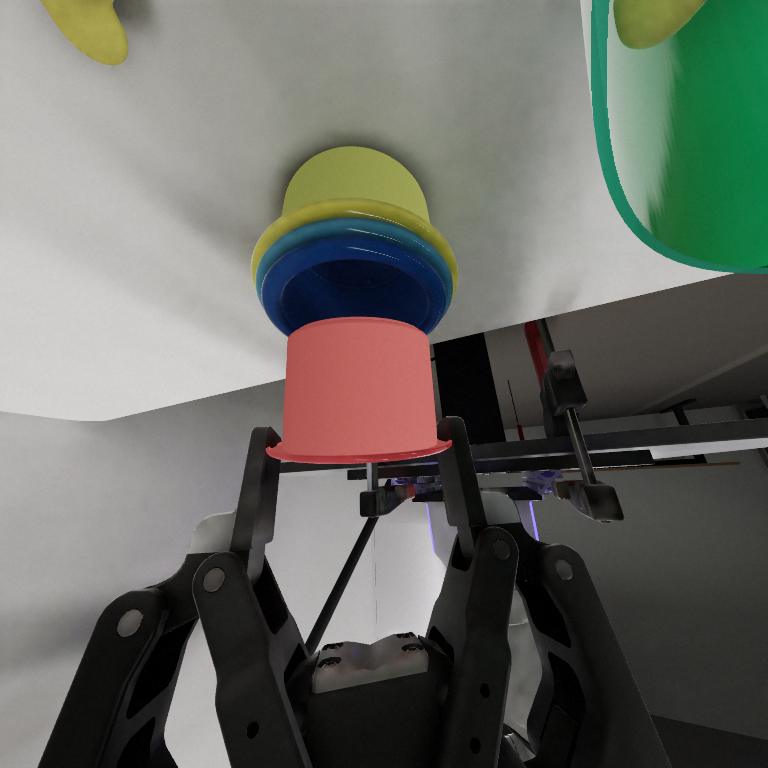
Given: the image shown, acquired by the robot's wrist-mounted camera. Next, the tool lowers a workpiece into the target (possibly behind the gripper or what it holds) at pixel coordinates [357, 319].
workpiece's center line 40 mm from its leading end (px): [361, 437]
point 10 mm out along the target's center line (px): [357, 340]
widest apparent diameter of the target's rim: 153 px
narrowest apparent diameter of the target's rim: 92 px
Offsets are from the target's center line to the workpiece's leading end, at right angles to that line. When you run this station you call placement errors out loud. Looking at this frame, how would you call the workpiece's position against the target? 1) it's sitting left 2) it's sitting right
2
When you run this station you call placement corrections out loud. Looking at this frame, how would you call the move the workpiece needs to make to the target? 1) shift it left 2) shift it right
1
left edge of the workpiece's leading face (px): [292, 339]
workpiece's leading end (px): [359, 339]
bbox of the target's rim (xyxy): [278, 260, 431, 353]
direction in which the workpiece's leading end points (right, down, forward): [-0.03, -0.99, 0.11]
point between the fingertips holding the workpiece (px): [361, 414]
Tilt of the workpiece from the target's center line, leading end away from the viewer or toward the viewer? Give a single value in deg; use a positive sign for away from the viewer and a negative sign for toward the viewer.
-14.5
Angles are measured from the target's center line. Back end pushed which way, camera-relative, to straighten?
Toward the camera.
